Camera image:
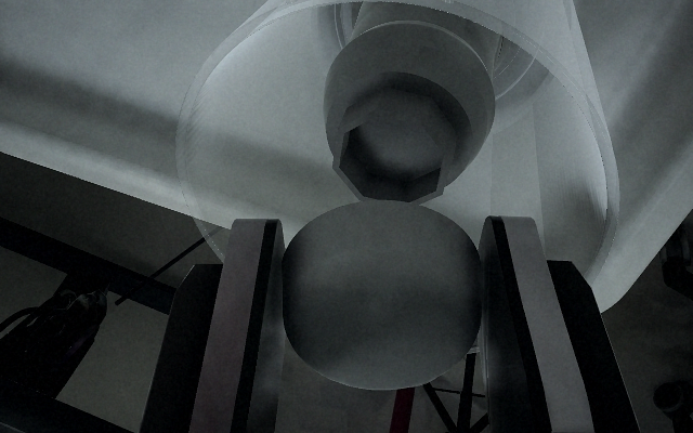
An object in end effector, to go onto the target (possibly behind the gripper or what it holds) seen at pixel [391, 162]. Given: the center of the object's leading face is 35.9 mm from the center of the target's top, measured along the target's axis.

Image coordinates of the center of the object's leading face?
(380, 278)
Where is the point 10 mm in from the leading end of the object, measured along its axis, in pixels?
(381, 327)
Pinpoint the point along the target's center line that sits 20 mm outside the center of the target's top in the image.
(372, 226)
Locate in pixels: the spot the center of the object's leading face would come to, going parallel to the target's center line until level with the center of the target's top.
(413, 149)
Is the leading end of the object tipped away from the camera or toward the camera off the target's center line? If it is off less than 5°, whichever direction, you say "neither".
neither
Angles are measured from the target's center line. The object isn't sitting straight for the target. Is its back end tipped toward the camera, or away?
Toward
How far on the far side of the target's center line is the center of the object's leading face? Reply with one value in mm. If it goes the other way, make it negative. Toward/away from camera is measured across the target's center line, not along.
-4.5
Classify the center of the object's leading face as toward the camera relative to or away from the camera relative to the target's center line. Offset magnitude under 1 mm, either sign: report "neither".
Toward
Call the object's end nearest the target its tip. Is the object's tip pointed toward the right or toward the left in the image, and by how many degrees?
Toward the left, 11.2°
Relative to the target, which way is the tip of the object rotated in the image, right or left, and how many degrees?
Left, 11.2 degrees
